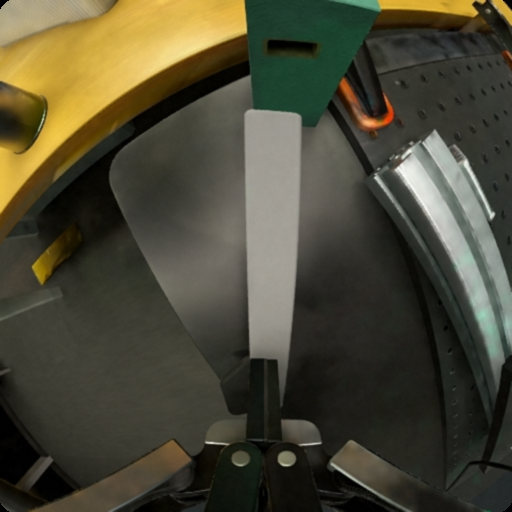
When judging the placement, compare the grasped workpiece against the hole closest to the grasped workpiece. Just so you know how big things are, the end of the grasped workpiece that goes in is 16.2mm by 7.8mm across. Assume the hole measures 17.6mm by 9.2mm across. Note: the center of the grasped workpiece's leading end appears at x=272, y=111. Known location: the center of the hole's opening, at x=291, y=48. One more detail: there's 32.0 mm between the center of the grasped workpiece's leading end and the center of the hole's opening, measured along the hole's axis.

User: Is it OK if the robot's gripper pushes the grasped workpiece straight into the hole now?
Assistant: Not yet. Swing the grasped workpiece's rear end 15 degrees to the near side, pivoting on its leading end. Twist it 2 degrees clockwise, as seen from its rear end. Shift the grasped workpiece 7 mm right and 7 mm to the far side. Then slide it straight in.
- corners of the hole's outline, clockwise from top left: x=267, y=39, x=318, y=43, x=313, y=58, x=267, y=54
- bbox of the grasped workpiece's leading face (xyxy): [244, 108, 300, 114]
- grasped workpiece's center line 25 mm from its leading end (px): x=271, y=193
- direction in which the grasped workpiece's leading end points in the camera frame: [0.00, -0.93, -0.37]
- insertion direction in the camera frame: [0.02, -0.99, -0.12]
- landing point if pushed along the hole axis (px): x=271, y=36
